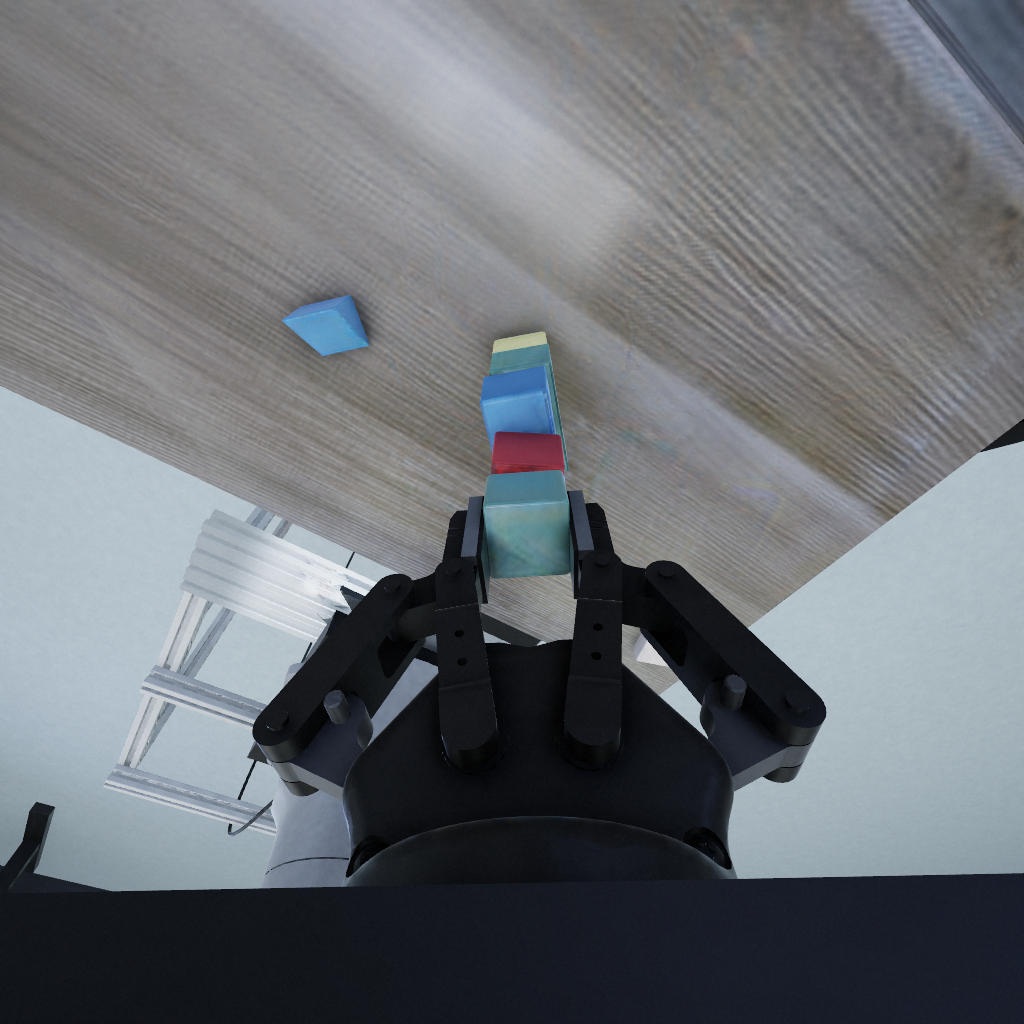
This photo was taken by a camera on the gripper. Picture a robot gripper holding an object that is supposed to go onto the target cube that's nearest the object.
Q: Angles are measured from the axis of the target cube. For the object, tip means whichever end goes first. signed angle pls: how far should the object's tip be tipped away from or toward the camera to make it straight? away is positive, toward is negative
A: -8°
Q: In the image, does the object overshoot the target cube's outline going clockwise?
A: No.
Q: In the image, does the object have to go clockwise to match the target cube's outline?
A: Yes.
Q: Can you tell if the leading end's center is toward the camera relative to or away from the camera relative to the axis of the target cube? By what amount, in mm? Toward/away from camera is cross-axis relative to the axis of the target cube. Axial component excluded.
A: 0 mm
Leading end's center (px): (526, 506)
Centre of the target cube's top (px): (525, 495)
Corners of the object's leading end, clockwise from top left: (486, 473), (562, 468), (564, 538), (493, 542)
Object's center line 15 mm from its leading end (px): (526, 523)
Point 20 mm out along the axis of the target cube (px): (525, 523)
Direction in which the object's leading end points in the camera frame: [0.02, -0.44, 0.90]
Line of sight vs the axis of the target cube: 32°
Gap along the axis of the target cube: 8 mm
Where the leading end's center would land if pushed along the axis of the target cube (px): (526, 496)
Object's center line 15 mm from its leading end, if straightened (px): (526, 528)
